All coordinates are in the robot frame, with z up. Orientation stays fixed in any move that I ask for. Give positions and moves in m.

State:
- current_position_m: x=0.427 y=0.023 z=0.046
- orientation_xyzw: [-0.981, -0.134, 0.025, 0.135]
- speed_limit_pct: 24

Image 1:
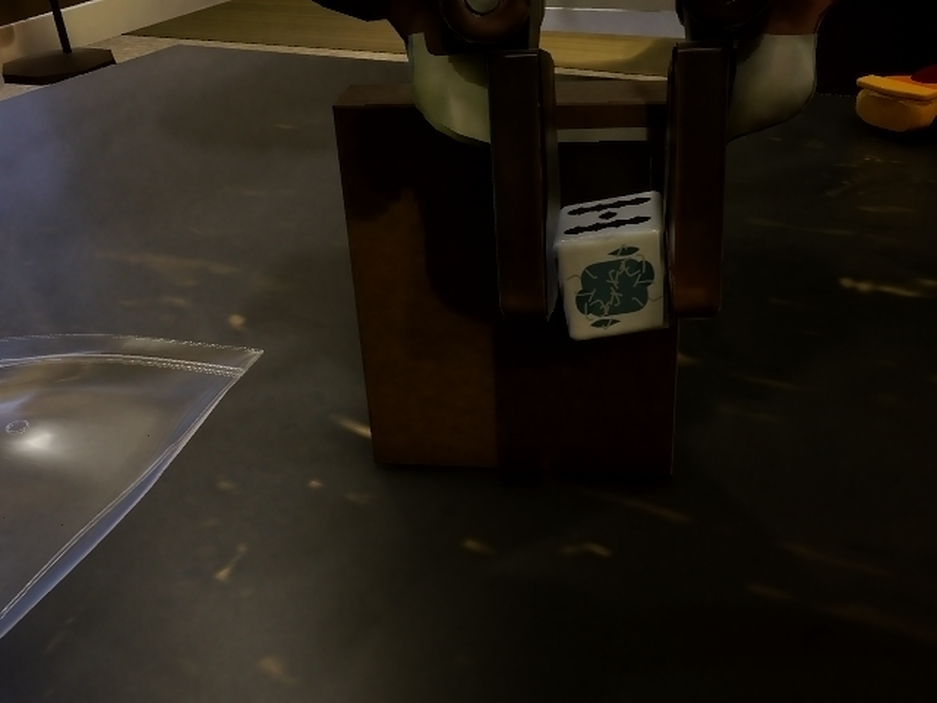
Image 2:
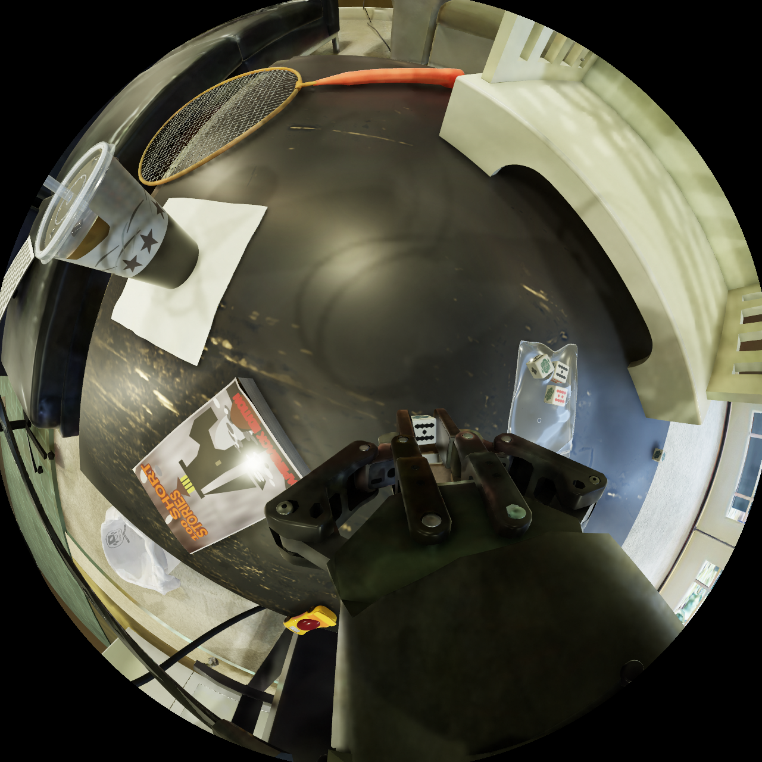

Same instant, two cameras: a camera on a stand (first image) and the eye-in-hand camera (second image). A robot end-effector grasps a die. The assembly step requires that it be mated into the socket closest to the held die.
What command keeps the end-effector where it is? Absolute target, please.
x=0.427 y=0.023 z=0.046
